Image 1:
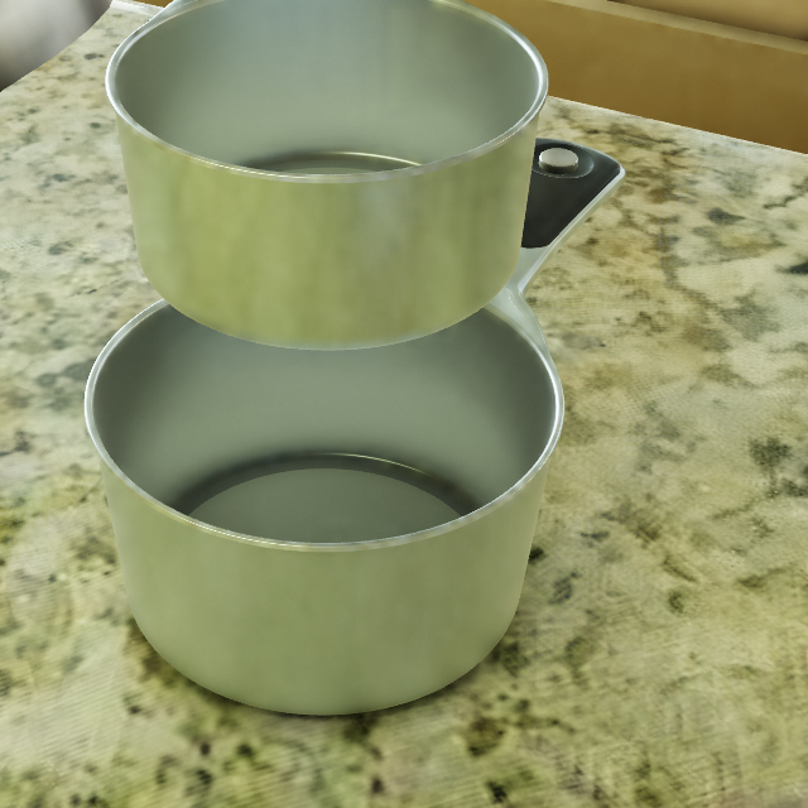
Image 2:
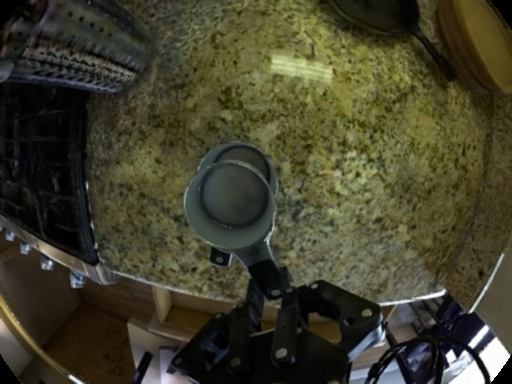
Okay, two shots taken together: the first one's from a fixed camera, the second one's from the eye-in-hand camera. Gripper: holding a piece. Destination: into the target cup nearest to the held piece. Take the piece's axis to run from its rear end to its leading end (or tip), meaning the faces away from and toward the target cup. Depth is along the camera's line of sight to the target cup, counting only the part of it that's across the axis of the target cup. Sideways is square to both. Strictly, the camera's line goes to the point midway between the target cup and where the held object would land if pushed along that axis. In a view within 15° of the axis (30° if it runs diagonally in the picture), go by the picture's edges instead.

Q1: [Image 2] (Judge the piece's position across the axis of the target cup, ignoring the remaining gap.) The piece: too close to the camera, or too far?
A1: Too far

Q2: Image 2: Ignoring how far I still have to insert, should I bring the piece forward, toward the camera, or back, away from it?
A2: I should bring it forward.

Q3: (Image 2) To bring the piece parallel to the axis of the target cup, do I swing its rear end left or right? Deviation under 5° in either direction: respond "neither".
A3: neither

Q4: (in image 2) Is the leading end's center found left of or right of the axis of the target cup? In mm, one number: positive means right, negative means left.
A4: 3.8

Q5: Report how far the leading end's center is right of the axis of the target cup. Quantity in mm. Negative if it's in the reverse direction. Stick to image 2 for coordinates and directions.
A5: 3.8
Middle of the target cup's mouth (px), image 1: [325, 389]
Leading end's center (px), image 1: [329, 248]
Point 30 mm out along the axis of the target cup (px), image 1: [326, 248]
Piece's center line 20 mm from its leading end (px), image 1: [328, 146]
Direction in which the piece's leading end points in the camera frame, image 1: [-0.02, 0.81, 0.59]
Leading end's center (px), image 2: [233, 195]
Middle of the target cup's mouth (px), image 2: [235, 183]
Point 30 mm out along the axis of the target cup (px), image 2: [231, 191]
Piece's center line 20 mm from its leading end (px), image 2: [230, 202]
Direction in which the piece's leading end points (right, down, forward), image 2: [0.02, -0.27, 0.96]
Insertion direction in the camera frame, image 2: [0.04, -0.27, 0.96]
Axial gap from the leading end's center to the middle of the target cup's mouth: 26.6 mm
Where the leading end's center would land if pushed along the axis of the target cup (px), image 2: [236, 188]
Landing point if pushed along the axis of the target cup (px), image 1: [328, 371]

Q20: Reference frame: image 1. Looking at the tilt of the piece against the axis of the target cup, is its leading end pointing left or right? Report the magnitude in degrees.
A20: 1° right

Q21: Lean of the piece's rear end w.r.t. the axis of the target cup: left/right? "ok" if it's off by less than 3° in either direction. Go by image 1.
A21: ok
